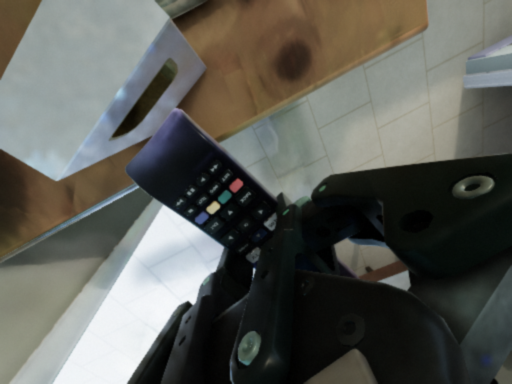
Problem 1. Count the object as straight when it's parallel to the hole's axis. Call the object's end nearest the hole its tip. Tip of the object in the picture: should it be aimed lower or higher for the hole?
lower
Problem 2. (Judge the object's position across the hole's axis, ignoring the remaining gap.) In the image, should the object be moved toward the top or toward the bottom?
Top
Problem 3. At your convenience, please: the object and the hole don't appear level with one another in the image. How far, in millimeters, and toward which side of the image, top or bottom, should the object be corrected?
Toward the top, 12.5 mm
